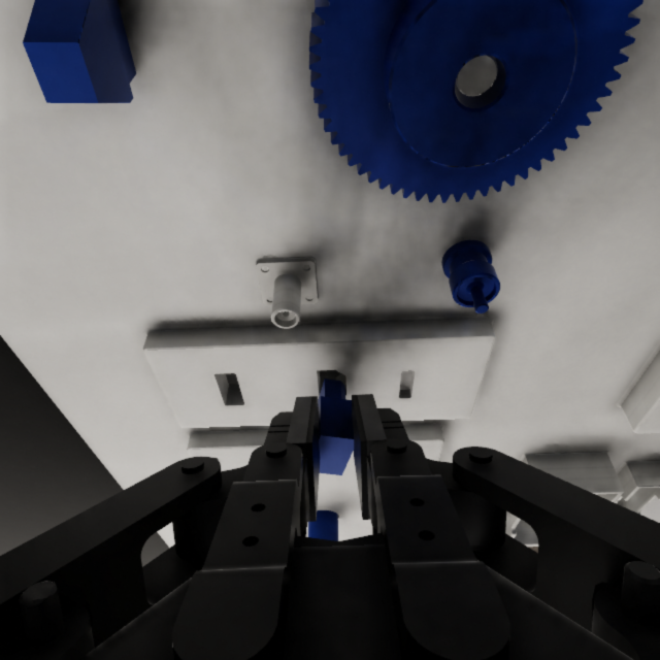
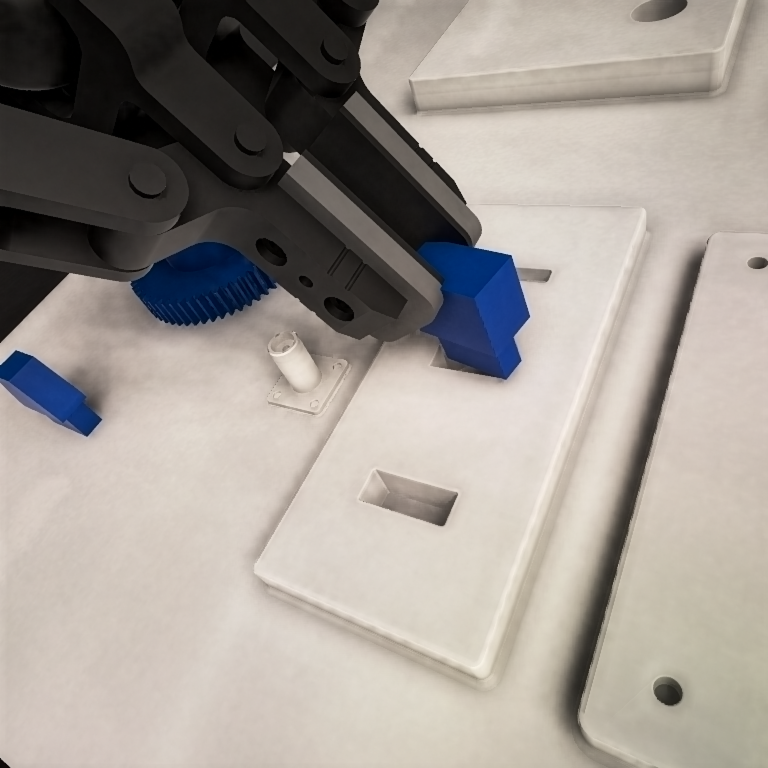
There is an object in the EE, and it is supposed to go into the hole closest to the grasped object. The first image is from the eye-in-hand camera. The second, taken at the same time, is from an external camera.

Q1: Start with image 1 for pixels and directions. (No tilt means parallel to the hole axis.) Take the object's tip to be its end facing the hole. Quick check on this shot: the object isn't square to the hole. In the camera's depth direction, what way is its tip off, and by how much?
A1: Away from the camera, 5°
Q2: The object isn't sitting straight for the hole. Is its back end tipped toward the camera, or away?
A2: Toward
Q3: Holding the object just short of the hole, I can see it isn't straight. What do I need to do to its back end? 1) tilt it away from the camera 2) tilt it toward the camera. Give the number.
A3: 1
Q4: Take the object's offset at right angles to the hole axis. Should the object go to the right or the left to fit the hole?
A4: It should go to the right.
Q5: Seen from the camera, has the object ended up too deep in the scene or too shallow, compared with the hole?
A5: Too deep
